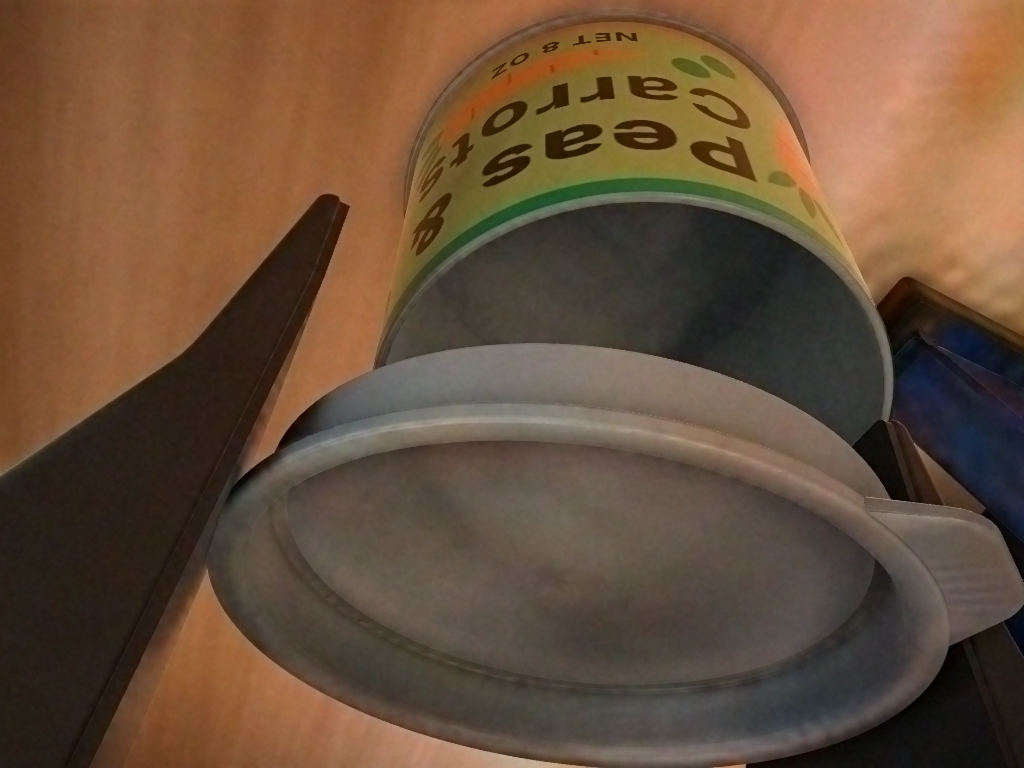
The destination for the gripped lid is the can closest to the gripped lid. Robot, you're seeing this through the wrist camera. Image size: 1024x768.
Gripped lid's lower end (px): (572, 547)
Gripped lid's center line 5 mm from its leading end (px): (567, 593)
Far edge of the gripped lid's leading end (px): (595, 677)
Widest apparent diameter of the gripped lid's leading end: 632 px
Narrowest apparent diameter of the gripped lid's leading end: 330 px
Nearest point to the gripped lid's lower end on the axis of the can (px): (646, 599)
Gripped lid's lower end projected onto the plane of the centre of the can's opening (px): (566, 375)
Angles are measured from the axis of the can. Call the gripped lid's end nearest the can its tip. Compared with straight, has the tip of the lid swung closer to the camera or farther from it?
closer
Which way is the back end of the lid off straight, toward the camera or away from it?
Away from the camera, by 11.5°.
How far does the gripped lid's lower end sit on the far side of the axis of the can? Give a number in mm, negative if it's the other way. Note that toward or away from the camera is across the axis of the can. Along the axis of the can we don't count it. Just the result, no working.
-8
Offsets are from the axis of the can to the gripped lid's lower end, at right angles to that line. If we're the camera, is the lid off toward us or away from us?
toward us
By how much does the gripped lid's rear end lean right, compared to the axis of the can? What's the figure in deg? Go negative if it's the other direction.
-7.7
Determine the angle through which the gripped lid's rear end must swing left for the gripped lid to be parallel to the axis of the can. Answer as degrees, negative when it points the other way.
-7.7
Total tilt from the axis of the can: 13.8°
